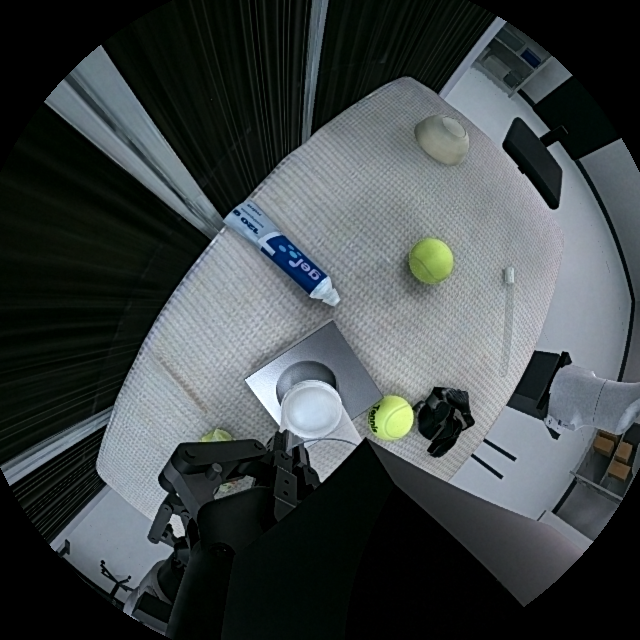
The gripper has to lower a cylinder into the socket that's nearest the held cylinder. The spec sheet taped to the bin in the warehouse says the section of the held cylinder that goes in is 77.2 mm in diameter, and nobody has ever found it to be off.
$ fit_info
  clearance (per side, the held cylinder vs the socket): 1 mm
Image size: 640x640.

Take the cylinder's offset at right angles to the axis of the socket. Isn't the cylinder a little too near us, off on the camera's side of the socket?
No
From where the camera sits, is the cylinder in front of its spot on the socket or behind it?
behind
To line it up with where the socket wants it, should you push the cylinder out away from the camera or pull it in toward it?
Pull in
